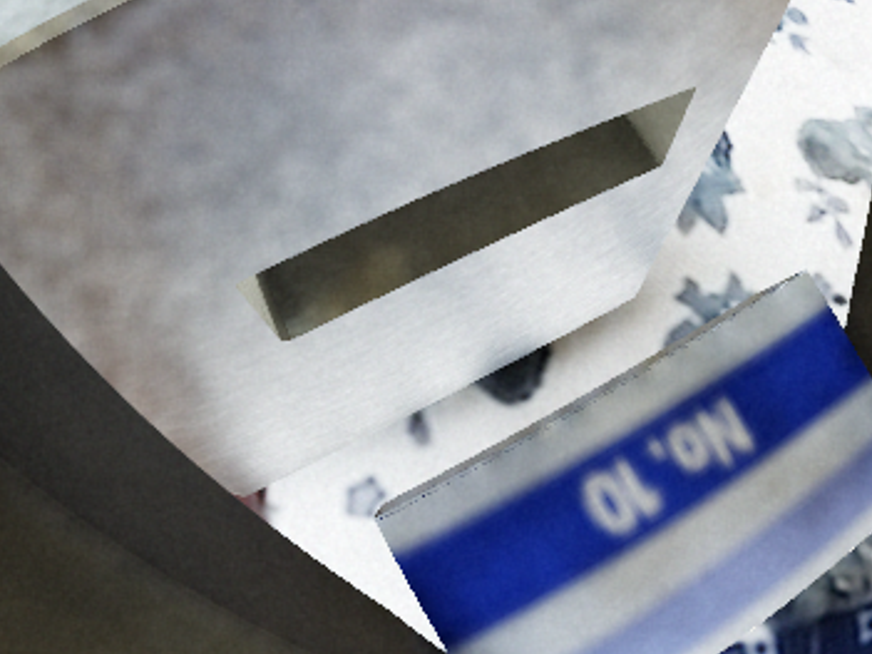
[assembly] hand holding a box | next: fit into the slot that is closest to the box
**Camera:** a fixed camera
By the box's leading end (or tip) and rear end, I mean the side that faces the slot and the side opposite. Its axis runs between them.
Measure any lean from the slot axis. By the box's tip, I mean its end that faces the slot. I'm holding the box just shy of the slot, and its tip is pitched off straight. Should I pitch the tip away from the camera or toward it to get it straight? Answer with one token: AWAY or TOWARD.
AWAY
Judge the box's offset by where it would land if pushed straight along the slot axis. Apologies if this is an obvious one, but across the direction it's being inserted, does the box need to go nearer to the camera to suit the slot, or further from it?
further
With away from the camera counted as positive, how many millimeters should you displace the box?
3 mm
